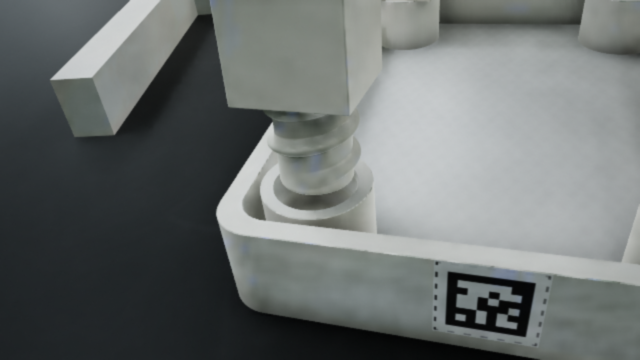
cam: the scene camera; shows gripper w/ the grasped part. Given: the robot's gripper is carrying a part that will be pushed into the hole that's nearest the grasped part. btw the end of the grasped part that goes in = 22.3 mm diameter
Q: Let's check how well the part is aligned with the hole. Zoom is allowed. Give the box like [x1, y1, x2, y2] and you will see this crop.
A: [210, 0, 550, 340]
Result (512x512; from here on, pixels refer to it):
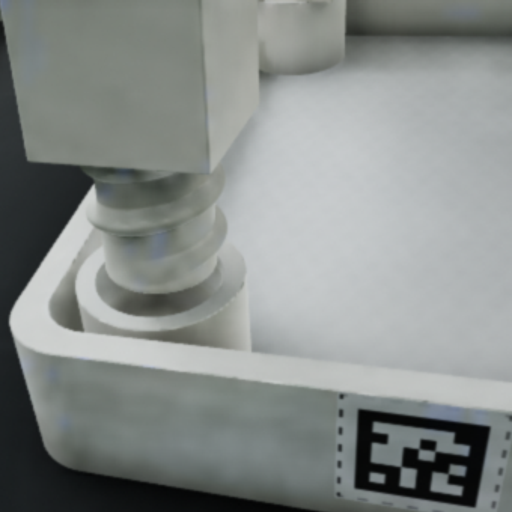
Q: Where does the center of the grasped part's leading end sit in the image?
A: (161, 266)
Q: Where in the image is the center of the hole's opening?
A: (158, 274)
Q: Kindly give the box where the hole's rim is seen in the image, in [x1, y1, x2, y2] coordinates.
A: [95, 238, 221, 315]
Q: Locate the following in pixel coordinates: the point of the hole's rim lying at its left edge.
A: (95, 283)
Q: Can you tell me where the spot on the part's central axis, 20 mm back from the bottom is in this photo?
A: (152, 164)
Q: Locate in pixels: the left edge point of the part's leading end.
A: (106, 272)
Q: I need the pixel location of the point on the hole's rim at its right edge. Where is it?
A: (222, 266)
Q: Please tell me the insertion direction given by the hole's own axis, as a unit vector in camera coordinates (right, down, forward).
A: [0.11, 0.79, 0.60]
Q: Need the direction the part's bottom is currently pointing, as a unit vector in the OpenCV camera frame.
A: [0.08, 0.86, 0.51]
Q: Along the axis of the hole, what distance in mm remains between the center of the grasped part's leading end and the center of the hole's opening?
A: 6.1 mm
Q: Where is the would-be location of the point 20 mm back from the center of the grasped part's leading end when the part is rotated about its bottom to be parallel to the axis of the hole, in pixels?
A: (148, 170)
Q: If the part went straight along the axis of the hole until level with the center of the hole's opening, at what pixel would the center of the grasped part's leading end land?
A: (165, 292)
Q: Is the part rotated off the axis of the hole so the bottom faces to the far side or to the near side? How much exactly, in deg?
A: Near side, 6.1 degrees
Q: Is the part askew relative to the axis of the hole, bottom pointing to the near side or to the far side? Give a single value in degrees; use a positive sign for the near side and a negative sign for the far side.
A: 6.1
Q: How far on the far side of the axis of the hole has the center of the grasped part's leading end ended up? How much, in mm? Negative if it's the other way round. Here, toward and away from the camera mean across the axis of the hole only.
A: -5.8
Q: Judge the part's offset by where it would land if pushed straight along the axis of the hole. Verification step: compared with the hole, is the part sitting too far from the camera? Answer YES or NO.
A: NO
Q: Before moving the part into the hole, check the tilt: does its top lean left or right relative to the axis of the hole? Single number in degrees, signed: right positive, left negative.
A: 2.1
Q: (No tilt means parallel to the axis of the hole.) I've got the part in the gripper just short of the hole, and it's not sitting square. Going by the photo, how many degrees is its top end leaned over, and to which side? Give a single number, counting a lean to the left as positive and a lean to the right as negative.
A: -2.1°
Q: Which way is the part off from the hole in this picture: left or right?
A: right
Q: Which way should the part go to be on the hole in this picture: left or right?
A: left
